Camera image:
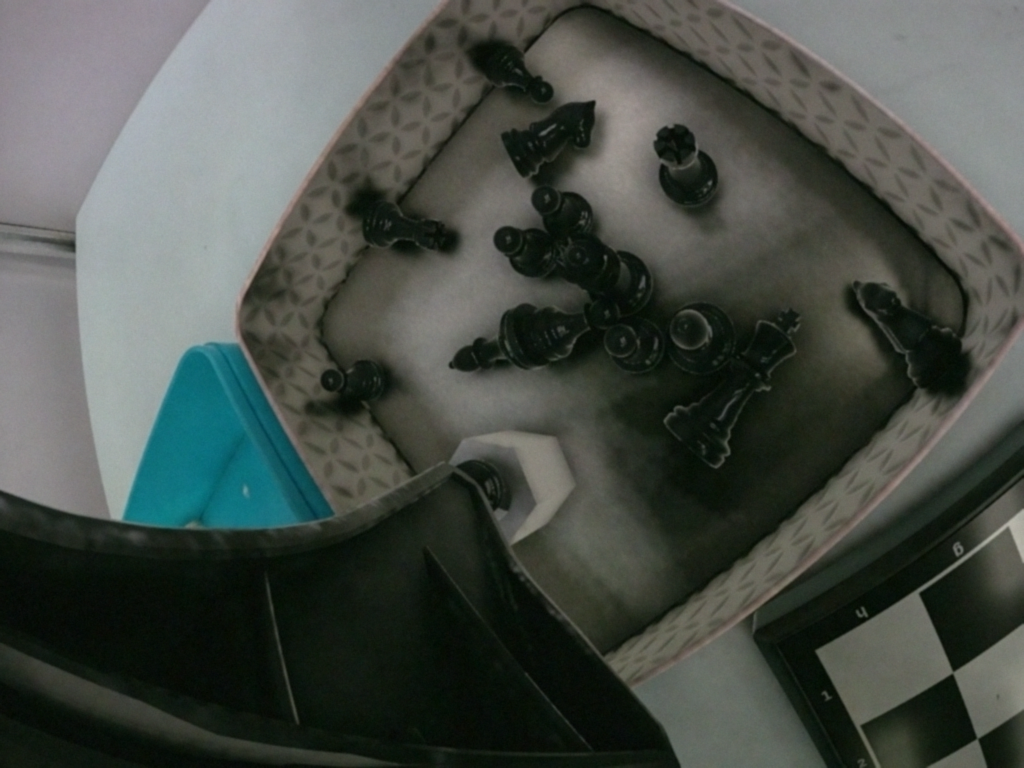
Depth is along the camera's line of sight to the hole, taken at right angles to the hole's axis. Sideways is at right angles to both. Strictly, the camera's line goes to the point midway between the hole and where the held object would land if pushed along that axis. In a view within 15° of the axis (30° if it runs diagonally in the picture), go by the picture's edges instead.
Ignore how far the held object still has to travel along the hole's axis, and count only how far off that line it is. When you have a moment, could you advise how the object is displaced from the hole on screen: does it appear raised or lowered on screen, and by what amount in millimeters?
Raised, 2 mm
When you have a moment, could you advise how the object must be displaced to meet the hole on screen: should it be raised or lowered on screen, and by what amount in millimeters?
Lowered, 2 mm
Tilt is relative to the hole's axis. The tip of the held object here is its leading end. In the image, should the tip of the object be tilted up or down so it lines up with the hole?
down
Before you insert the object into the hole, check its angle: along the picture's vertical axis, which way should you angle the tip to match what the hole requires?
Down
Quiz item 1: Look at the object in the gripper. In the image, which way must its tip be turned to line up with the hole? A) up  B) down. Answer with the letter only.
B
